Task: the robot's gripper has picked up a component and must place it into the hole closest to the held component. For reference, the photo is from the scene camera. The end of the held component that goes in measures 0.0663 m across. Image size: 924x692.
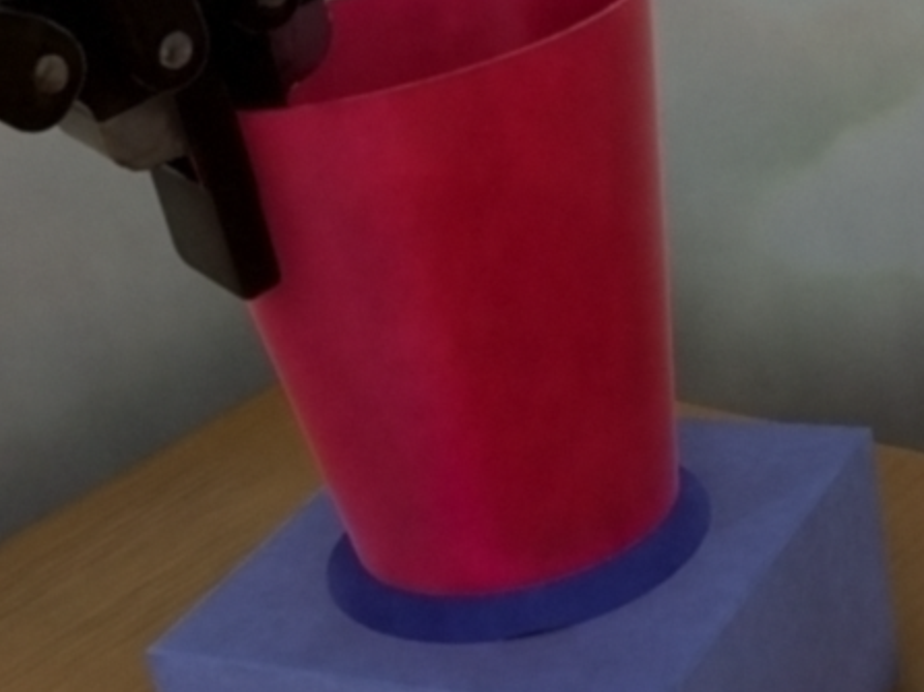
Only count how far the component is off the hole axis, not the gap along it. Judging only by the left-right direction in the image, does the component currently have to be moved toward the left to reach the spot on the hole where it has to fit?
Yes
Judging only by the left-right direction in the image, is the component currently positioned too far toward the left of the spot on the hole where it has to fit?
No
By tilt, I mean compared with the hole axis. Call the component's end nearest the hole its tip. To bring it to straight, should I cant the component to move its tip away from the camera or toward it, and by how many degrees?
Tip away from the camera, 2°
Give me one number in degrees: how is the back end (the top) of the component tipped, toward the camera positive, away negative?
-2°
